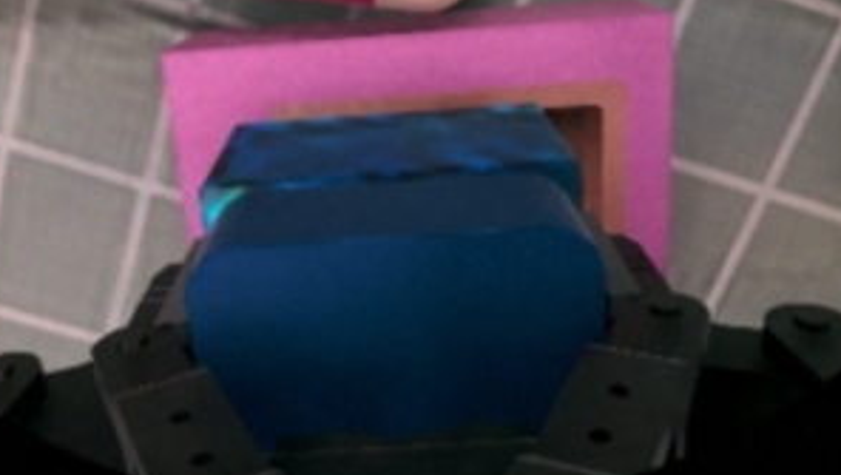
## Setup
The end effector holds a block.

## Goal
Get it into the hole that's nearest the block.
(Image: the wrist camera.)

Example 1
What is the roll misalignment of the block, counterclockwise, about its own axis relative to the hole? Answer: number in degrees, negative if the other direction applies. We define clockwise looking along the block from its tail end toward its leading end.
0
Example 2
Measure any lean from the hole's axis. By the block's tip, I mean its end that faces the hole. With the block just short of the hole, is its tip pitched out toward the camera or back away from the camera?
Out toward the camera
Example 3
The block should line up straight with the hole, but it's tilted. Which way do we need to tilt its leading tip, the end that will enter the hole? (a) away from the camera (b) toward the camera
a
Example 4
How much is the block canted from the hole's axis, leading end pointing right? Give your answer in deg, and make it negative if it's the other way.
-1
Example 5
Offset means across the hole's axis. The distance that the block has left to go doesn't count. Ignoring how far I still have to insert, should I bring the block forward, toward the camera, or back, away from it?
I should bring it back.
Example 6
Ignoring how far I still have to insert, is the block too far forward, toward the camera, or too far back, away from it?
It's too far forward.
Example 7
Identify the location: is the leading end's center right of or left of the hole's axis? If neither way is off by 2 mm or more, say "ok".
Left
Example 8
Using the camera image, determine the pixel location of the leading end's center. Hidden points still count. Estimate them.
[394, 253]
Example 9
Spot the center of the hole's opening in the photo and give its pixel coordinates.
[454, 259]
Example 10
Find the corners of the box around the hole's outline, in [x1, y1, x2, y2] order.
[293, 104, 602, 396]
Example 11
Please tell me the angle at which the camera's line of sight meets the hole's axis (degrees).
22°
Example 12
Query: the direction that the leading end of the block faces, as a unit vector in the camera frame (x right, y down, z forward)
[0.01, -0.35, 0.94]
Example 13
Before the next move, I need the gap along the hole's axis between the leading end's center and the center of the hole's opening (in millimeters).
7 mm
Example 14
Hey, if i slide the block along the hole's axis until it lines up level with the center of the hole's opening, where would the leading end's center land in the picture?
[394, 242]
